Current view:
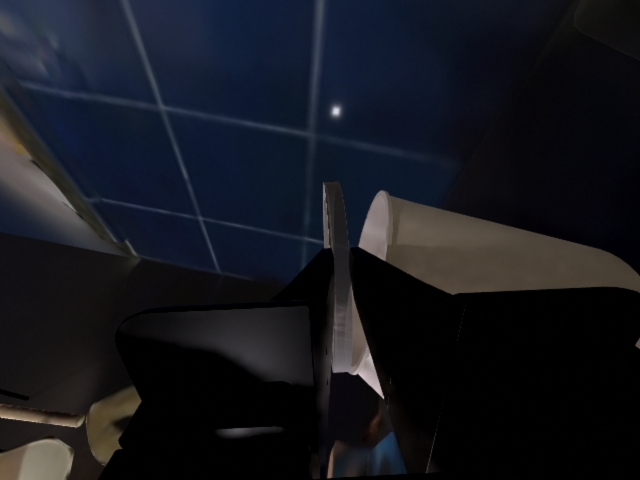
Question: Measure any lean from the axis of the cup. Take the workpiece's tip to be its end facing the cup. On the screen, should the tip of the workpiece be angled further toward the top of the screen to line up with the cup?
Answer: No
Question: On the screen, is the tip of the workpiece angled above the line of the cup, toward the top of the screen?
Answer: Yes
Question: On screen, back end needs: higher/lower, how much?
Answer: Higher, 13.7°
